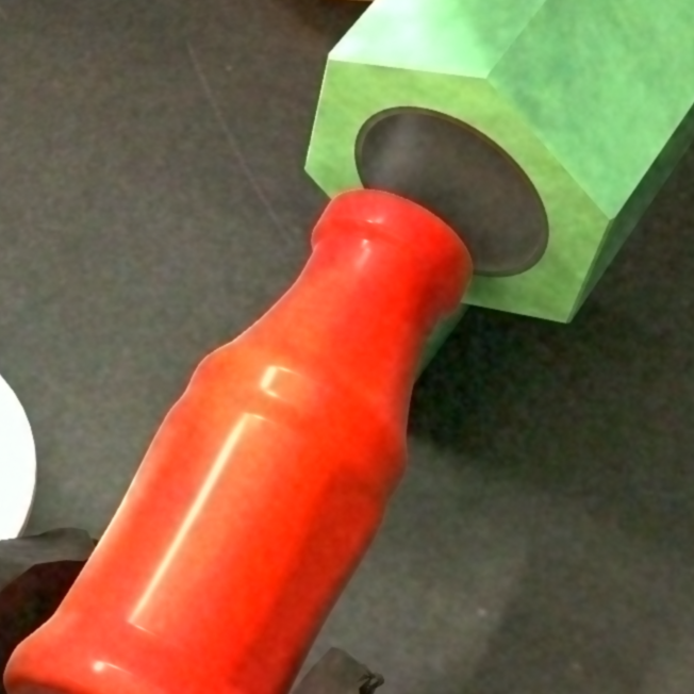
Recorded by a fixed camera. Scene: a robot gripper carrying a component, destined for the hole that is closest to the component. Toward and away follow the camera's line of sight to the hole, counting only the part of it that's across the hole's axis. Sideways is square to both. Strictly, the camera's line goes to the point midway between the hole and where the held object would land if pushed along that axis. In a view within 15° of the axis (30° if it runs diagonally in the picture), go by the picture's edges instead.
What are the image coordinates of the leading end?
(402, 237)
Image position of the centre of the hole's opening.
(449, 194)
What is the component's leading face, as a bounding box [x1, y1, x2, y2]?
[330, 183, 476, 287]
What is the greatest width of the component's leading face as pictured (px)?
161 px
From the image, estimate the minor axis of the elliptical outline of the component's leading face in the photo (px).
78 px
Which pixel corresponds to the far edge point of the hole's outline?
(414, 240)
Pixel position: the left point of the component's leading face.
(333, 195)
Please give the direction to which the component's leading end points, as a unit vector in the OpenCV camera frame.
[0.43, -0.77, 0.47]
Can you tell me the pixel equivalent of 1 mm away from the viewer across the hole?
4.4
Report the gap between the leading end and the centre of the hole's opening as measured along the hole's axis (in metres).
0.0099 m
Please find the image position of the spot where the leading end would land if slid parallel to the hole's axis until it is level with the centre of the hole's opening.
(439, 188)
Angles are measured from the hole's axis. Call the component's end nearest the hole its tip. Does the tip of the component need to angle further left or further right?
Further right
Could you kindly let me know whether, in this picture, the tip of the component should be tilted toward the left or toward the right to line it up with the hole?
The tip should be tilted toward the right.
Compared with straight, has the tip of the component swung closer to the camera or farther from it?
closer
